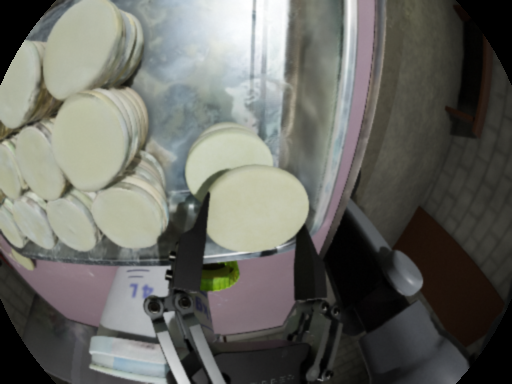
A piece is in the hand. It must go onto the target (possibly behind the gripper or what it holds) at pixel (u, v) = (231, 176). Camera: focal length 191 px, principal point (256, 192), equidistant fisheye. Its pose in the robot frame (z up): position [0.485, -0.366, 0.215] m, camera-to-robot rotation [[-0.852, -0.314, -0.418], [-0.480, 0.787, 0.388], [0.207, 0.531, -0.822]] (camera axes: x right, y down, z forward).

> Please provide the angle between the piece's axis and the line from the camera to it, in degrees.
40.2
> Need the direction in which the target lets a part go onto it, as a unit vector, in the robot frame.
[0.00, 0.00, -1.00]
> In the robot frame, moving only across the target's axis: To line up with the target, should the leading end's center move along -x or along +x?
+x
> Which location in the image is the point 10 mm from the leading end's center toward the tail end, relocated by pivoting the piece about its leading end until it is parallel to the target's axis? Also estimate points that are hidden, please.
(259, 219)
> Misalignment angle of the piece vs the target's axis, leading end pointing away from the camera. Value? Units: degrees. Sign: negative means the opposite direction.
-0.3
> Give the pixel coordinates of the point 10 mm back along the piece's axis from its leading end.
(259, 219)
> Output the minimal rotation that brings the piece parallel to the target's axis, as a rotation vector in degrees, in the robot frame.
[0, 0, 0]
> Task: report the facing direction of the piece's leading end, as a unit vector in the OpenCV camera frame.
[-0.20, -0.54, 0.82]
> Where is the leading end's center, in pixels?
(256, 210)
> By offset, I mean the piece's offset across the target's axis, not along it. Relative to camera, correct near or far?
Near
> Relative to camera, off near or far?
Far
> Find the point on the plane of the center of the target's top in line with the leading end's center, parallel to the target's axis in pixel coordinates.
(247, 185)
